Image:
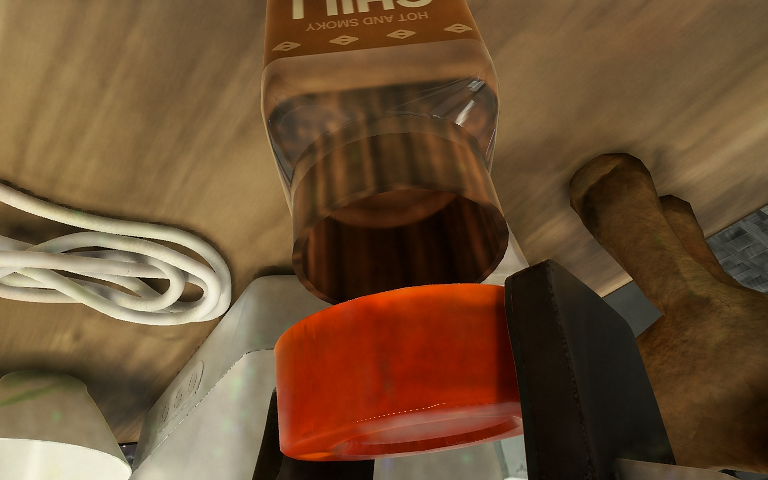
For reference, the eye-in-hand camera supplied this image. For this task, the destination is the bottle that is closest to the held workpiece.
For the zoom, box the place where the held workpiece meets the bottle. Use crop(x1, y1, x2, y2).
crop(220, 70, 630, 480)
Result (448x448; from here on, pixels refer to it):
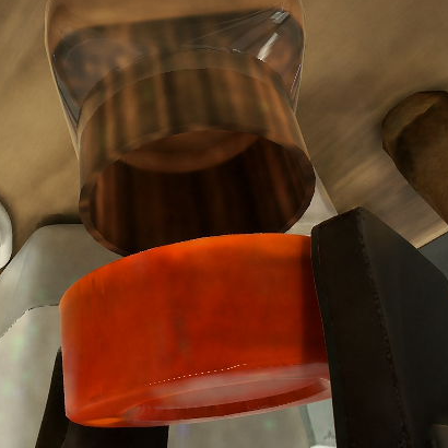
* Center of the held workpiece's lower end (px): [210, 295]
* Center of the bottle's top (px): [197, 205]
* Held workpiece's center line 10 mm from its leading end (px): [221, 363]
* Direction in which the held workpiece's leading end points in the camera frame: [-0.12, -0.86, 0.49]
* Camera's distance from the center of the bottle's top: 8.7 cm
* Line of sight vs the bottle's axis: 54°
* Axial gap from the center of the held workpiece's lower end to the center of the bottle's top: 13.2 mm
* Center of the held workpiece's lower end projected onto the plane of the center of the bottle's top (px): [199, 223]

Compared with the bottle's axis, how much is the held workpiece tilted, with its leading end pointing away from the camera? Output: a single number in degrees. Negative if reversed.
-9

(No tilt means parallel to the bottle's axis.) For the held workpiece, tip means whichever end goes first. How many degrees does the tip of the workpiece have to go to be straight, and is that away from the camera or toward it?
9°, away from the camera

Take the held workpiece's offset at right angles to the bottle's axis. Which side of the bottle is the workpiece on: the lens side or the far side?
the far side

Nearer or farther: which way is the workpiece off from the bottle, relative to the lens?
Farther
